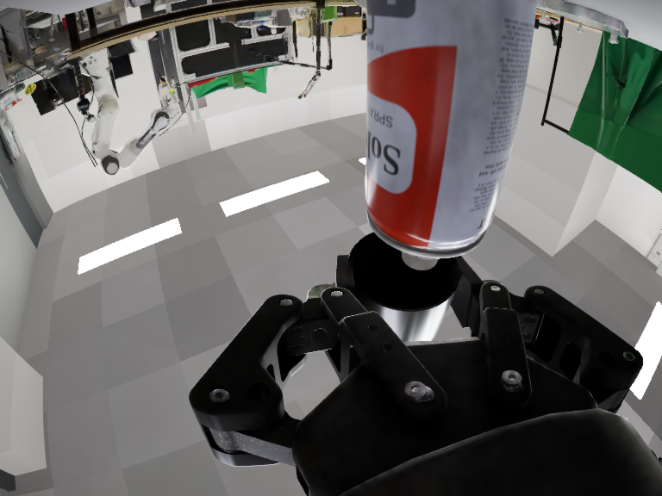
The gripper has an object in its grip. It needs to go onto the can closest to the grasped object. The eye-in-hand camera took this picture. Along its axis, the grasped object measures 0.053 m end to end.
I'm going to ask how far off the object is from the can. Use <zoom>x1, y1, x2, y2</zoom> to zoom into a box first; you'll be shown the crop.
<zoom>340, 190, 500, 350</zoom>
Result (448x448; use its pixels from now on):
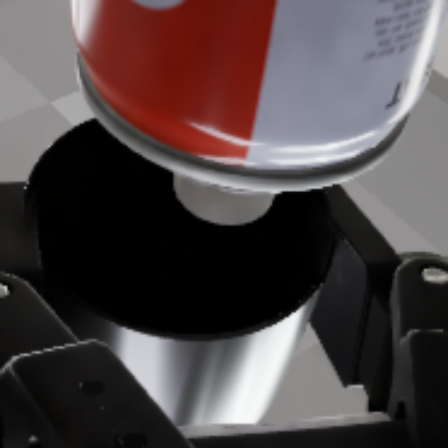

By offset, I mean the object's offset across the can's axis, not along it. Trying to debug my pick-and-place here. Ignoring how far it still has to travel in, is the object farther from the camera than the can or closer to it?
Closer

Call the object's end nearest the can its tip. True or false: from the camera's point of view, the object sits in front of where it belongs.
True

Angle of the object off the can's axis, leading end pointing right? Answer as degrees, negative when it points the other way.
1

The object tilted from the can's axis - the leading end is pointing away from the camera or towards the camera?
towards

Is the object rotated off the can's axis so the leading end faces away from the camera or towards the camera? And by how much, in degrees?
towards, 2°

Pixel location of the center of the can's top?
[223, 191]

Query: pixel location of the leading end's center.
[182, 208]

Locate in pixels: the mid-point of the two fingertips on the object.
[160, 220]

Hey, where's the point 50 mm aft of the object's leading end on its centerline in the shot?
[148, 377]

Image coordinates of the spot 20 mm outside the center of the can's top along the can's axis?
[207, 273]

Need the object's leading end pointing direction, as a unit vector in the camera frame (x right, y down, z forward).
[-0.03, -0.72, -0.69]

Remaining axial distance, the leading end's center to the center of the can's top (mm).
3.0 mm

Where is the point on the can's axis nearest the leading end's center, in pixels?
[221, 204]

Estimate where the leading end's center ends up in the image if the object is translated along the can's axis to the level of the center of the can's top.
[184, 194]

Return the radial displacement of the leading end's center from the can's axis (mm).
6.8 mm
